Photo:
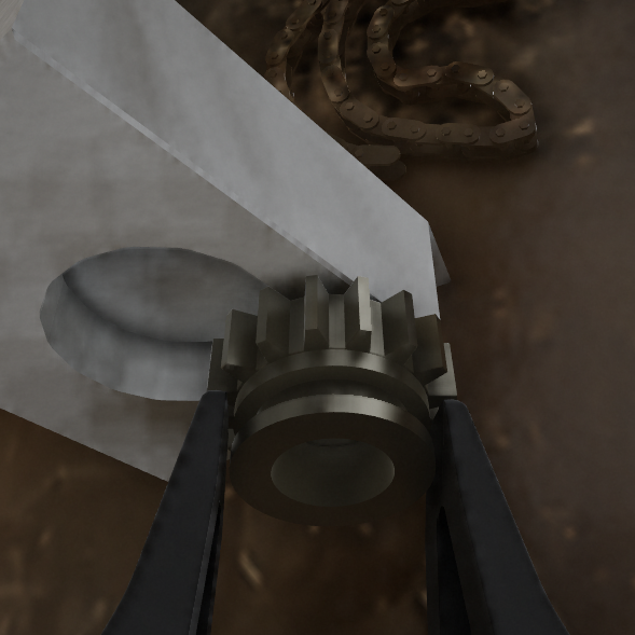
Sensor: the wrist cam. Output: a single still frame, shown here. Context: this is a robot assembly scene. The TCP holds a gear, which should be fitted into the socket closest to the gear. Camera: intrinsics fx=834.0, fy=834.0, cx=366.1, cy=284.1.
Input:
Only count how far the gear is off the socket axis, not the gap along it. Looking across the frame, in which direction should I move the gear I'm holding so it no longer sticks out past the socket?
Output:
To the left.
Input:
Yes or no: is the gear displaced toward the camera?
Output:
No
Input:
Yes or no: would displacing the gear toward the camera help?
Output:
Yes
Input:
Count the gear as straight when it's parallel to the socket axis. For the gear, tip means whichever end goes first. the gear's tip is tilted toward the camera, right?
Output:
no
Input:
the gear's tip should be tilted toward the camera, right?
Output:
yes
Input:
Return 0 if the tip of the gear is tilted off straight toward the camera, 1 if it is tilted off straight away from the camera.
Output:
1
